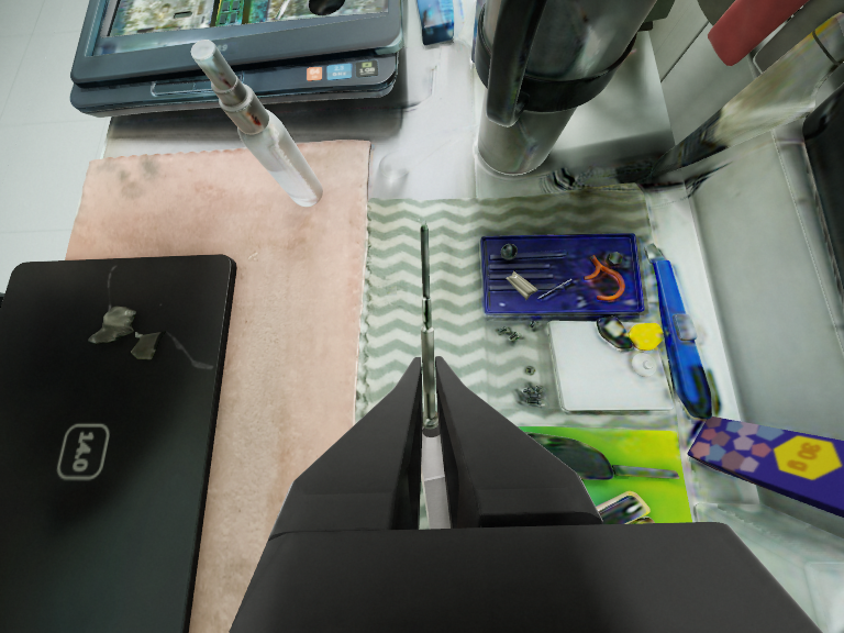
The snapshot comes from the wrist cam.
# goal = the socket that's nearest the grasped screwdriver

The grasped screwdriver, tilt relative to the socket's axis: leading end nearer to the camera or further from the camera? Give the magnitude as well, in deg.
further, 18°

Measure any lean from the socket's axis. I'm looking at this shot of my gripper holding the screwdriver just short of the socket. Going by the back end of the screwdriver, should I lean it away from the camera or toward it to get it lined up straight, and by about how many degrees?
Away from the camera, 18°

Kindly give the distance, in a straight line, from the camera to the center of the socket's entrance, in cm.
15.5 cm

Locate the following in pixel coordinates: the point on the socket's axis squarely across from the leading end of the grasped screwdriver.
(430, 417)

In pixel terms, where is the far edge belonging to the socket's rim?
(431, 424)

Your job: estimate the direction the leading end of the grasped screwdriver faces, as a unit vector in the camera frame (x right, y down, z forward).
[0.04, 0.87, 0.49]

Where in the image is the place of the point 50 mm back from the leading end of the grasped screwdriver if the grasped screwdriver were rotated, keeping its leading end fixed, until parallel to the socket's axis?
(419, 332)

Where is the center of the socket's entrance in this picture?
(432, 430)

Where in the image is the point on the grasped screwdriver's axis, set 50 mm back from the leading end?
(427, 346)

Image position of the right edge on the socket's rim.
(442, 429)

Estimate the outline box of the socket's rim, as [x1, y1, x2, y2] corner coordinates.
[422, 424, 442, 437]

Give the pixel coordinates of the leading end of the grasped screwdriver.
(430, 421)

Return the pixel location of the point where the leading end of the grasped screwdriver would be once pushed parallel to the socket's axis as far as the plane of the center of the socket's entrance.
(431, 435)

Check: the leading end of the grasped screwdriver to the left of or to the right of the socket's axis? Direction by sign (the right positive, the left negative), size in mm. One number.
-0.6

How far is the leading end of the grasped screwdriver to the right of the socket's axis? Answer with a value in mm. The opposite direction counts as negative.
-0.6

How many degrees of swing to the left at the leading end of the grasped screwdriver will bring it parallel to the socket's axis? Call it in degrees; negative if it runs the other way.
-4

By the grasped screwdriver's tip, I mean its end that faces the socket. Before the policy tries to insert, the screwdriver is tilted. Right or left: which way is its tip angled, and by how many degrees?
Left, 4 degrees

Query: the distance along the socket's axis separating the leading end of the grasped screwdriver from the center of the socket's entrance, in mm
8.4 mm

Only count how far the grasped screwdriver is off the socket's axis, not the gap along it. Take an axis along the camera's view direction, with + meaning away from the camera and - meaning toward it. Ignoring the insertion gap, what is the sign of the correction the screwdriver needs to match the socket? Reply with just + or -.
+

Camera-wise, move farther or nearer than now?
Farther
